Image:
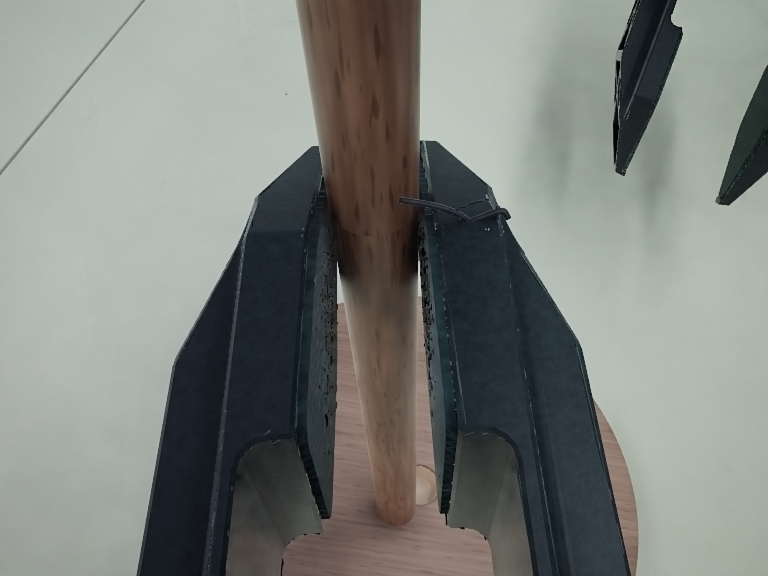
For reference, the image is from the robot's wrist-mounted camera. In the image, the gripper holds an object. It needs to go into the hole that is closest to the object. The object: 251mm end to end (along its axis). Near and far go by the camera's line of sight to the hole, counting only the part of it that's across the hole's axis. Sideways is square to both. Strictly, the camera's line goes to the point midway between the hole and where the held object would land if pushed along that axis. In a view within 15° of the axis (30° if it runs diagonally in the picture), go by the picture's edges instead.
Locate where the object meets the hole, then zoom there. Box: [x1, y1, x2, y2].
[310, 416, 470, 576]
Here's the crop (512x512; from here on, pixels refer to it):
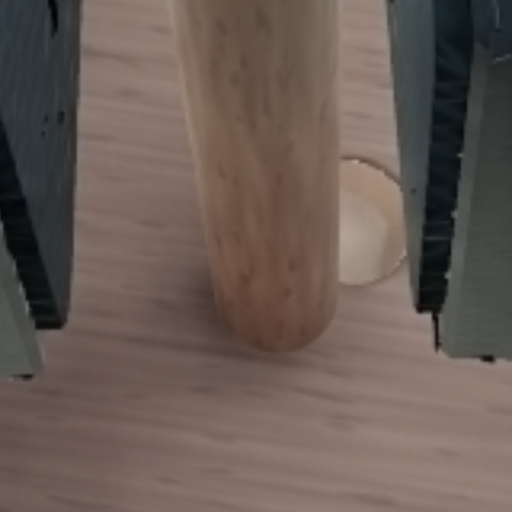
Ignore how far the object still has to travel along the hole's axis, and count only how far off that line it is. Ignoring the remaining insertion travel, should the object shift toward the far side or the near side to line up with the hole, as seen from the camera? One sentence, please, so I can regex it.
It should shift toward the far side.
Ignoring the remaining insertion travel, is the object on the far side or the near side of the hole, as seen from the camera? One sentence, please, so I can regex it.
It is on the near side.
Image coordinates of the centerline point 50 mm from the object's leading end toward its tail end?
(264, 121)
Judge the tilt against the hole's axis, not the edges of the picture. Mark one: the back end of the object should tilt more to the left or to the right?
right
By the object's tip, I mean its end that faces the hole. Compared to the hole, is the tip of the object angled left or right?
Right.
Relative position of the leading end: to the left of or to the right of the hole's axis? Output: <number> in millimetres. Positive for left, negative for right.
3
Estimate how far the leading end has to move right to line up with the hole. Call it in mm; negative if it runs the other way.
3
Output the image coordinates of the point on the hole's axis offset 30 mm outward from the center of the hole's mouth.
(407, 111)
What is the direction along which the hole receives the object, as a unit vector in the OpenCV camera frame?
[-0.13, 0.54, 0.83]
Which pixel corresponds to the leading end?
(277, 291)
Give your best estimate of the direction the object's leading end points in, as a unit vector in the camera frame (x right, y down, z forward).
[0.03, 0.52, 0.85]
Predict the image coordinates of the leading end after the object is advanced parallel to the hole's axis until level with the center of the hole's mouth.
(271, 303)
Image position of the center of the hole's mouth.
(351, 218)
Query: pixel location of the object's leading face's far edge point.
(304, 236)
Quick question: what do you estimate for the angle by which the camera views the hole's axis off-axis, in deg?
20.6 degrees
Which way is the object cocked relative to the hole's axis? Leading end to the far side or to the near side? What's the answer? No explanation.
far side
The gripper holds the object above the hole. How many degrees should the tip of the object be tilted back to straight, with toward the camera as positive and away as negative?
+5.7°
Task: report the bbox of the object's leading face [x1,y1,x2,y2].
[215, 230, 338, 355]
